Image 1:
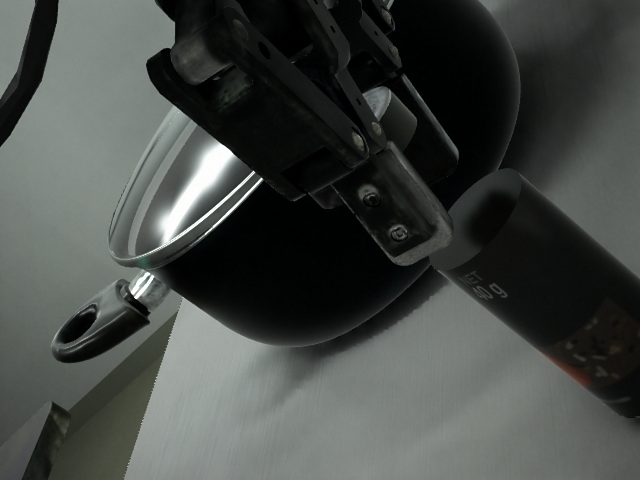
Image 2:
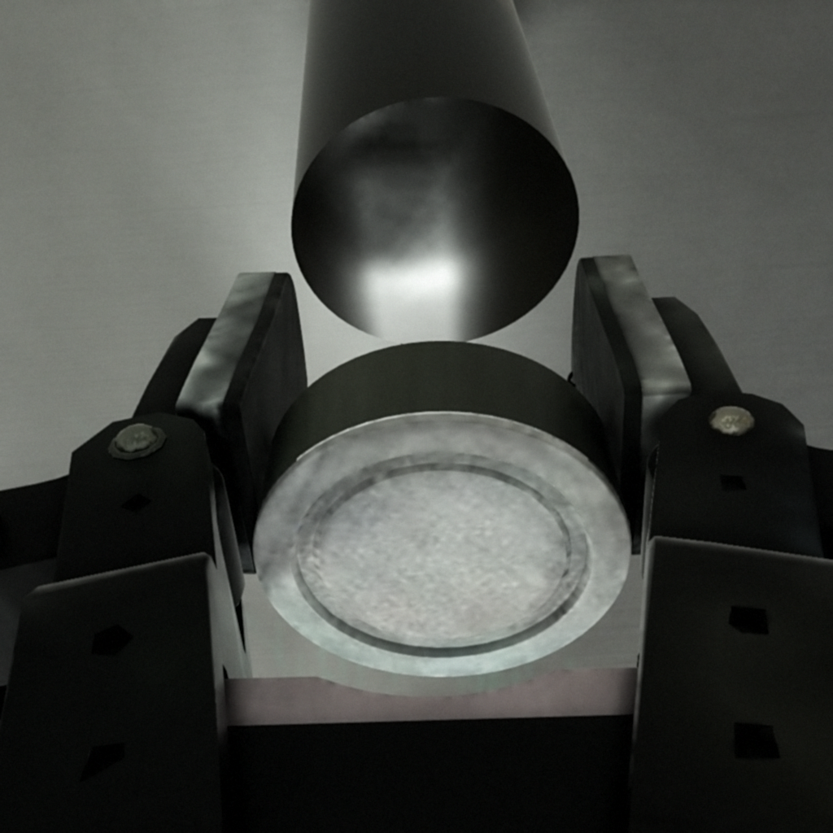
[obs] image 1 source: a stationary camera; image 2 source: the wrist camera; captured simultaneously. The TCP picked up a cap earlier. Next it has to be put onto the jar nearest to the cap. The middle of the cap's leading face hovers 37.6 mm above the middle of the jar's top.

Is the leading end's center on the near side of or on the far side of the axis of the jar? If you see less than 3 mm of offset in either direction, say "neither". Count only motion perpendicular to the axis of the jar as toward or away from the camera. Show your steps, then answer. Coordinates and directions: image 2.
Image 2: leading end at (440, 482), jar at (435, 235)
Image 1: leading end at (367, 161), jar at (473, 218)
Let g be the gap along the axis, d the offset away from image 2's camera, and s the offset to the right in image 2
s ≈ -2.8 mm
In image 2 it looks 28.4 mm out along the axis: 0.55 g + 0.83 d + 0.02 s = 28.4
In image 1 it looks 36.7 mm out along the axis: 0.91 g + 0.16 d - 0.38 s = 36.7
Solving: g = 37.5 mm, d = 9.4 mm
So: Far side
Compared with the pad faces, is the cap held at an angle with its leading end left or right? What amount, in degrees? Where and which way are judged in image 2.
0 deg
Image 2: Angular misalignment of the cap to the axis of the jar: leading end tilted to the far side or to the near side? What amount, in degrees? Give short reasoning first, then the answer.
Leading end at (440, 482)
10 mm back along its center line: (440, 546)
If it were straight, that would be at (446, 551)
The difference has a component of 5.4 px to the near side
At about 5.59 px/mm, that's 5.4 / 5.59 = 1.0 mm
Its tail end leans asin(1.0 / 10) = 6° that way, so its leading end points to the far side
So: 6 deg to the far side
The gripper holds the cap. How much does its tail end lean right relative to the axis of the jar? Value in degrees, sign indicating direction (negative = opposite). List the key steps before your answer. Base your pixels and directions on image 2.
Leading end at (440, 482)
10 mm back along its center line: (440, 546)
If it were straight, that would be at (446, 551)
The difference has a component of 5.1 px left
At about 9.14 px/mm, that's 5.1 / 9.14 = 0.6 mm
Its tail end leans asin(0.6 / 10) = 3° that way, so its leading end points right
So: -3
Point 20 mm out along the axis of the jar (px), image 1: (428, 181)
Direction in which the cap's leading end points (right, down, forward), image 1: [0.68, 0.66, 0.32]
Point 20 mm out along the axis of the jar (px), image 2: (446, 325)
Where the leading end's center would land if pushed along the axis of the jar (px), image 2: (422, 290)
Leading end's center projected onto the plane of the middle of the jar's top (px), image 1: (452, 231)
